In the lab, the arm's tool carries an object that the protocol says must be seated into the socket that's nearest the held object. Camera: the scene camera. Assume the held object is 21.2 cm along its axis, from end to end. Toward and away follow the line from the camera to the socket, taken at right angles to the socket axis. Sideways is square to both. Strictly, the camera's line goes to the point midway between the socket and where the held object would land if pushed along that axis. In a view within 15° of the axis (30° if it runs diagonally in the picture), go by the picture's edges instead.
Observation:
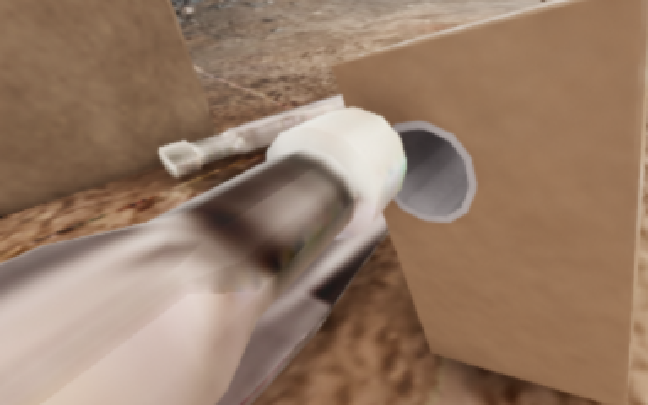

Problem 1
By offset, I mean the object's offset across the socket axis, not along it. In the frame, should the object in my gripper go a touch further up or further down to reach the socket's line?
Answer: down
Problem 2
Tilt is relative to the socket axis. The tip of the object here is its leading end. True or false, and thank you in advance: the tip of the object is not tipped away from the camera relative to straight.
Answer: False
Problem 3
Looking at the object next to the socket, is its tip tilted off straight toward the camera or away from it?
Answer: Its tip is tilted off away from the camera.
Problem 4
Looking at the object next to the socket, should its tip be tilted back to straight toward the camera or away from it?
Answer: Its tip should be tilted back toward the camera.
